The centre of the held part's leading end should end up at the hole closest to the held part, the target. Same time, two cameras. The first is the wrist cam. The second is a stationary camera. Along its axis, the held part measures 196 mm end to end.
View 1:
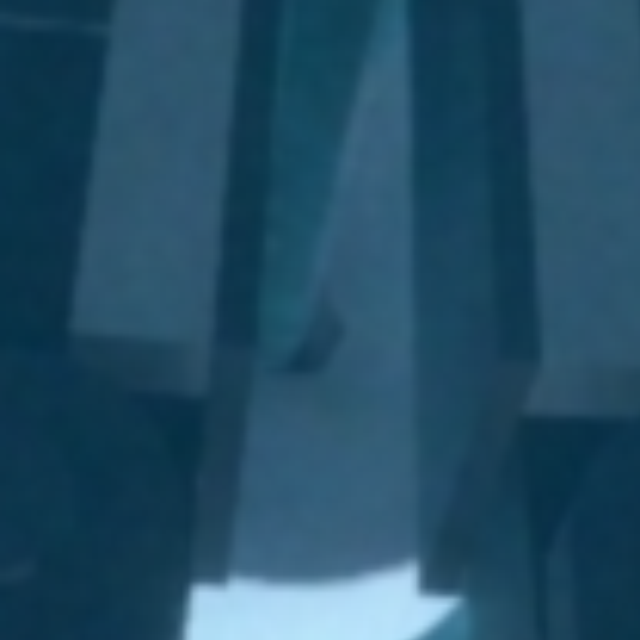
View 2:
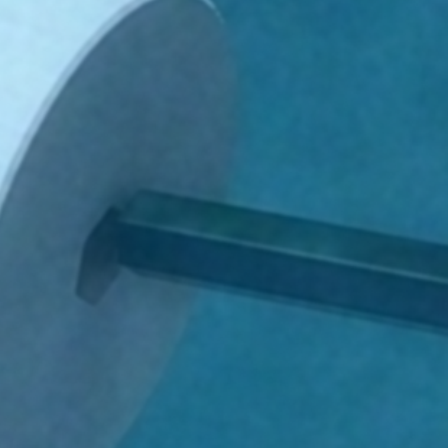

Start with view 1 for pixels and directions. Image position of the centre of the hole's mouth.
(290, 327)

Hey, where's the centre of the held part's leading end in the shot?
(264, 329)

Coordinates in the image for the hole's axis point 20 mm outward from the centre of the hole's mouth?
(307, 219)

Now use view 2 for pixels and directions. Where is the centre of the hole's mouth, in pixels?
(104, 254)

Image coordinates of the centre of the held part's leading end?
(137, 231)

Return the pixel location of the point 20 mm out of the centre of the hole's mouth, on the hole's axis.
(292, 324)

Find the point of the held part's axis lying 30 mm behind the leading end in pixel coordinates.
(414, 284)

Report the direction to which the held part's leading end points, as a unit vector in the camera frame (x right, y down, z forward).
[-0.82, -0.14, 0.55]

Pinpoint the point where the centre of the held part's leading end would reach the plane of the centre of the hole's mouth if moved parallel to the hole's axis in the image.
(117, 224)

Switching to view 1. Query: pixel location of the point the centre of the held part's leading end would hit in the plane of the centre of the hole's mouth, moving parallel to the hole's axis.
(263, 340)

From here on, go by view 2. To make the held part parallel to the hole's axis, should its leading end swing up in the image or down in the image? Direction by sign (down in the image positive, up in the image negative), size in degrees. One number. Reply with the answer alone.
-8.0

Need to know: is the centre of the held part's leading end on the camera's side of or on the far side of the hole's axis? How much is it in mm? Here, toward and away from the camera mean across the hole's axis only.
0 mm

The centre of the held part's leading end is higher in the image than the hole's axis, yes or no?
Yes

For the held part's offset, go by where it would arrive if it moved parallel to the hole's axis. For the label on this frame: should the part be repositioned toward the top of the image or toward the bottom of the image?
Bottom

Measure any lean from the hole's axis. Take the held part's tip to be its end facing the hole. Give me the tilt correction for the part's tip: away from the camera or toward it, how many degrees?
Toward the camera, 10.3°

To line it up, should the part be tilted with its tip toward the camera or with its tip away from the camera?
Tilt it 10.3° with its tip toward the camera.
